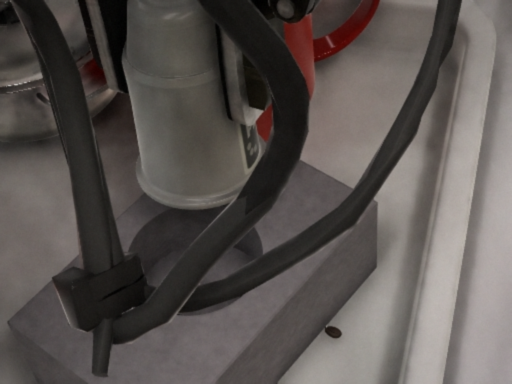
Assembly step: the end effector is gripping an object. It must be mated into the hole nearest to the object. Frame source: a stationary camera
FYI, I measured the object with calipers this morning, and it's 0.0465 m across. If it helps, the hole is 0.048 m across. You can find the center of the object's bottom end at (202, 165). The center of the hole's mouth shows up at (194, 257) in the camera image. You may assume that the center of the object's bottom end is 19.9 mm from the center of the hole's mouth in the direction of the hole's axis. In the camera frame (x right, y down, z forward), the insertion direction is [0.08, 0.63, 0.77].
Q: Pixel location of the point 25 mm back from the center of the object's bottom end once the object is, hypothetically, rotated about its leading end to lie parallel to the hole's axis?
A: (193, 116)

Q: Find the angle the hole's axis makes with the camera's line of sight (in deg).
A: 36

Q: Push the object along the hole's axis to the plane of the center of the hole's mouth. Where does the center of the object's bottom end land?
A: (209, 201)

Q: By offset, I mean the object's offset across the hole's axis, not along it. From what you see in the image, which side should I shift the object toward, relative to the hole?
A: The left

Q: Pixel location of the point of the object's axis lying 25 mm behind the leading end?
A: (193, 109)

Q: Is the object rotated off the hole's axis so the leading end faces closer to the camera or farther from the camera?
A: closer

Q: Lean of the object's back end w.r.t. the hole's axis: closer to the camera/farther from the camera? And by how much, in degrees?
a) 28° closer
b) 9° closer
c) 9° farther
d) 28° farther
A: c

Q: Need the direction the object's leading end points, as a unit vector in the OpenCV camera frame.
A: [0.10, 0.74, 0.67]

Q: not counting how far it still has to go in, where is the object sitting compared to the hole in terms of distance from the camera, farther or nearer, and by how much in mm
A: farther, 23.4 mm

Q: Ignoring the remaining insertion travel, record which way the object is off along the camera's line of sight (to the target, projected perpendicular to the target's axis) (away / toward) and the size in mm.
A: Away, 23.4 mm
